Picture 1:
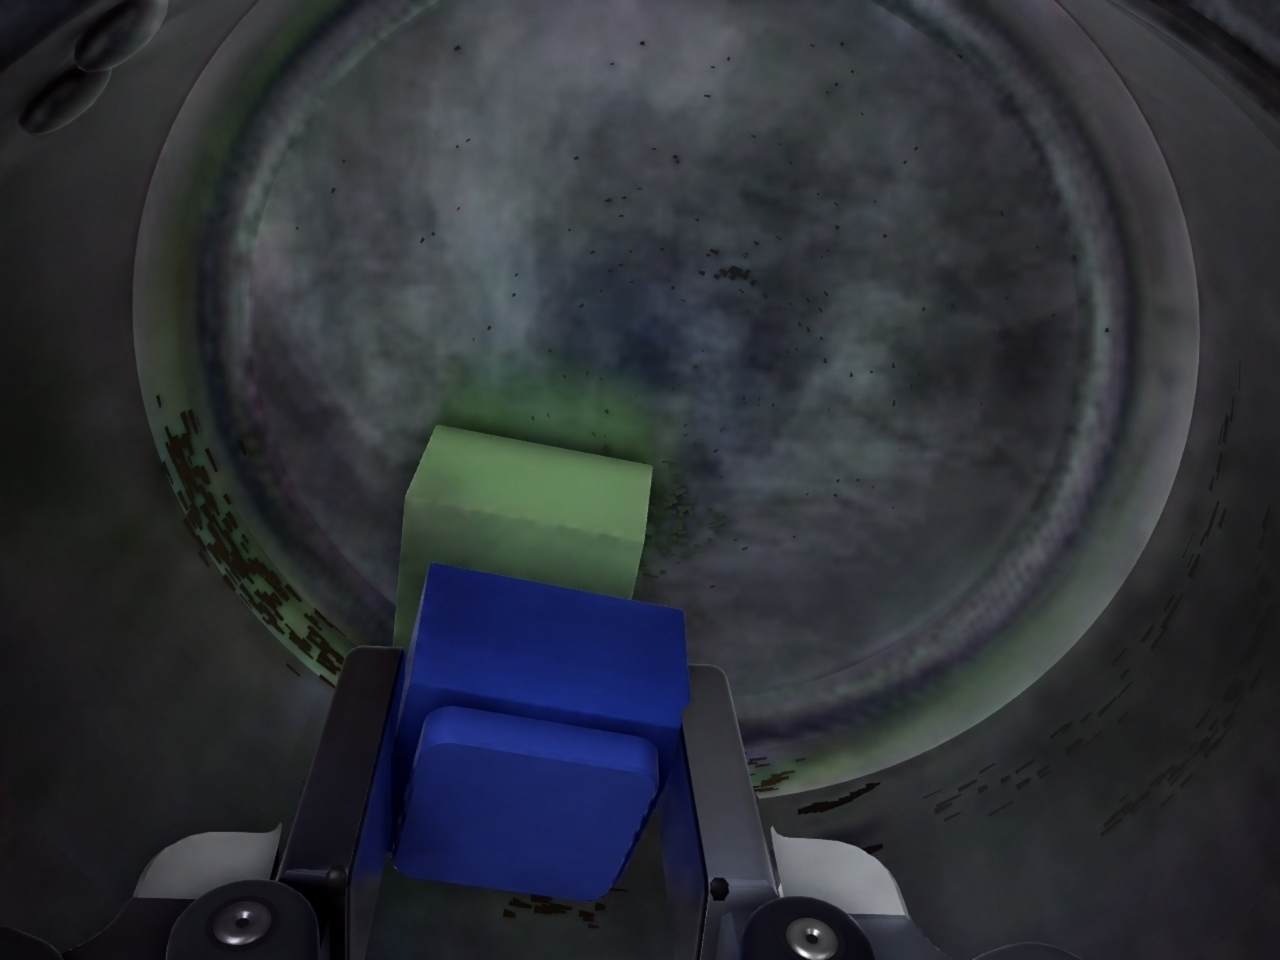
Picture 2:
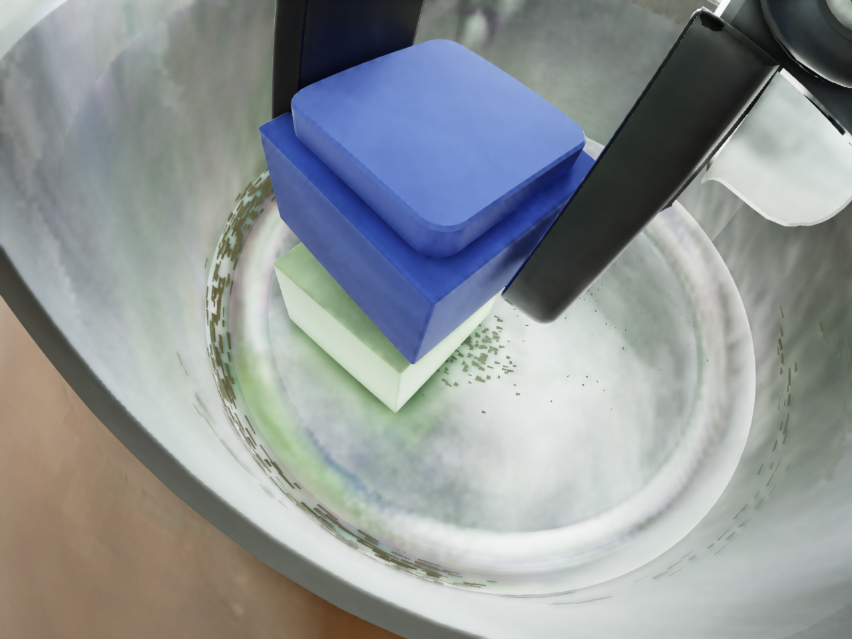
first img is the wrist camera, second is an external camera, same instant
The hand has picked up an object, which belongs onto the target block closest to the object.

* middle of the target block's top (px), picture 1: (510, 612)
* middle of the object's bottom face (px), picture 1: (531, 670)
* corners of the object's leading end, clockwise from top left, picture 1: (430, 560), (684, 608), (616, 764), (389, 727)
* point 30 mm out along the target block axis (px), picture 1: (469, 773)
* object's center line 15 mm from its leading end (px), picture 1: (524, 765)
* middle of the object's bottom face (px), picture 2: (419, 228)
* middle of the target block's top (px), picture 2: (394, 259)
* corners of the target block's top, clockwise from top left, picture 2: (270, 260), (390, 180), (513, 261), (400, 374)
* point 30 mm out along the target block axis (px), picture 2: (408, 110)
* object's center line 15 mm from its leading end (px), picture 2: (433, 160)
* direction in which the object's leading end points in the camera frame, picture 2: [-0.12, 0.39, 0.91]
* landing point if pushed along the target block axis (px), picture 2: (413, 271)
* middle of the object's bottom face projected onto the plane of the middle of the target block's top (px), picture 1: (542, 617)
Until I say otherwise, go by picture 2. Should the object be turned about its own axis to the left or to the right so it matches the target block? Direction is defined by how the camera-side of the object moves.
right
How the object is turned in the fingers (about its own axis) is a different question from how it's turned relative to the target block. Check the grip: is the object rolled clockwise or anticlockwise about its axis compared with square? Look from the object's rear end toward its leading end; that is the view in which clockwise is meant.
clockwise
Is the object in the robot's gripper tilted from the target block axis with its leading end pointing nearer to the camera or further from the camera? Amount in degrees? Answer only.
8.9° further
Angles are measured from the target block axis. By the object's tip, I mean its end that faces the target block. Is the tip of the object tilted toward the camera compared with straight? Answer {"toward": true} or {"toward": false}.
{"toward": false}
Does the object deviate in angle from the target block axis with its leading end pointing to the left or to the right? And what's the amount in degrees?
1.0° left
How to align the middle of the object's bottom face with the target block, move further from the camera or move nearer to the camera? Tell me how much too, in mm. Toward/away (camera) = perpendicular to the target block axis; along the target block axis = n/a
2.4 mm further
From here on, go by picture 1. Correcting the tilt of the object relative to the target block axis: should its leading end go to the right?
yes
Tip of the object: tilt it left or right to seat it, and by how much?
Right by 6.5°
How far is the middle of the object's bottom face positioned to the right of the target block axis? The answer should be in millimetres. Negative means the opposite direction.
4.3
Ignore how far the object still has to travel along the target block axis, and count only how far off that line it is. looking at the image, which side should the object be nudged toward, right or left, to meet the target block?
left
